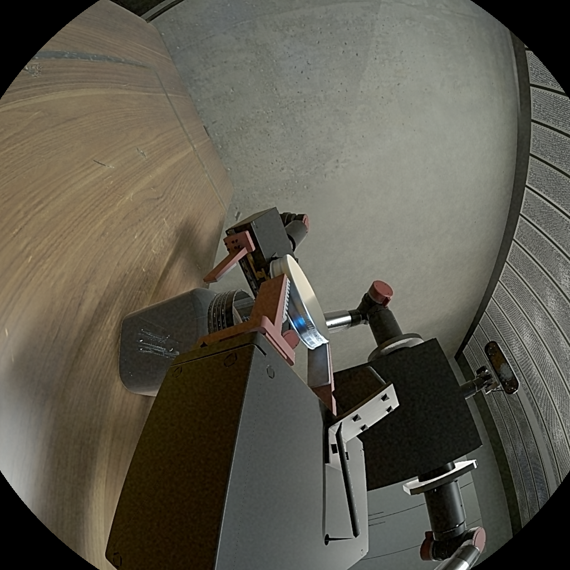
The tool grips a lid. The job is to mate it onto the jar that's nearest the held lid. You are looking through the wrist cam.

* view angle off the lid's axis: 77.5°
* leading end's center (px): [293, 305]
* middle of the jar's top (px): [253, 330]
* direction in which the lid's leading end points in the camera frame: [-0.88, 0.43, 0.21]
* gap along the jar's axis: 38 mm
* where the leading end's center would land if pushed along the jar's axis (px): [253, 317]

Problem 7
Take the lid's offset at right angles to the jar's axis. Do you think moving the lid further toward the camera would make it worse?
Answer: No

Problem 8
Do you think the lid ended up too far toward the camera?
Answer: No

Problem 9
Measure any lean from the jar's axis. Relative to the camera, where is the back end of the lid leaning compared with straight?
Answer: Toward the camera

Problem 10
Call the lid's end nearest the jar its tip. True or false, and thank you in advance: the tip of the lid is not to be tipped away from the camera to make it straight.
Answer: True

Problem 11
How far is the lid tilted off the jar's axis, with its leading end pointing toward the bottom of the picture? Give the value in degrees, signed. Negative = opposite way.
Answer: 7.8
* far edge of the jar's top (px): [265, 326]
